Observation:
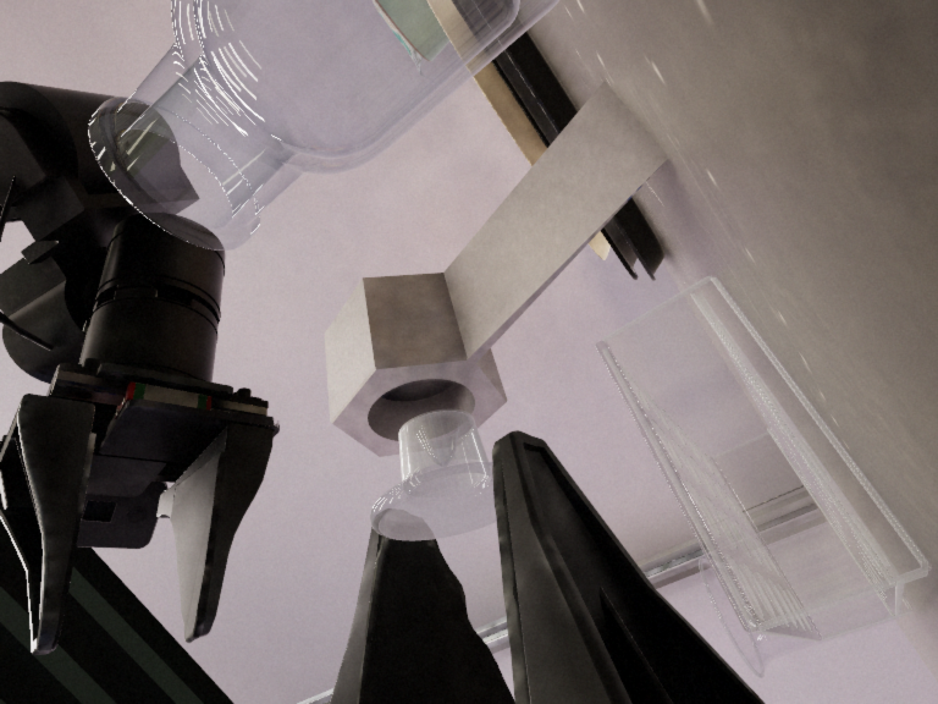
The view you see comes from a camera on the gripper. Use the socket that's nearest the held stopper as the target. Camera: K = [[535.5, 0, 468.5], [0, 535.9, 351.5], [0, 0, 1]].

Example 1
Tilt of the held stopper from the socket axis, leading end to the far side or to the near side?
Near side

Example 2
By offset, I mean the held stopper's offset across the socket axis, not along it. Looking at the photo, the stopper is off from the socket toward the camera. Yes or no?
No

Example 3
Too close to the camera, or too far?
Too far.

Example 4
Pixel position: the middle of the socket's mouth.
[422, 412]

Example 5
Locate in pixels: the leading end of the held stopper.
[436, 428]

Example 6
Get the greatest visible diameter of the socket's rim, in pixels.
109 px

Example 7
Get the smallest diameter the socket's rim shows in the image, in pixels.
60 px

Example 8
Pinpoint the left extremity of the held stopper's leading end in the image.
[398, 437]

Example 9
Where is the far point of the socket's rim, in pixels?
[428, 439]

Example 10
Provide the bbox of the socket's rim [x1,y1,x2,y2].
[367, 379, 475, 441]

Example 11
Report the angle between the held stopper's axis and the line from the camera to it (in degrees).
64°

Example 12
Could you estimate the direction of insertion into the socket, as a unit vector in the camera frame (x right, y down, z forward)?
[-0.22, -0.75, 0.62]

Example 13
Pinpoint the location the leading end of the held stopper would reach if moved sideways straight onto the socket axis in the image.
[424, 422]

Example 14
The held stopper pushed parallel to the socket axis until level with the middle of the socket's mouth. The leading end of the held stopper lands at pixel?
[434, 418]
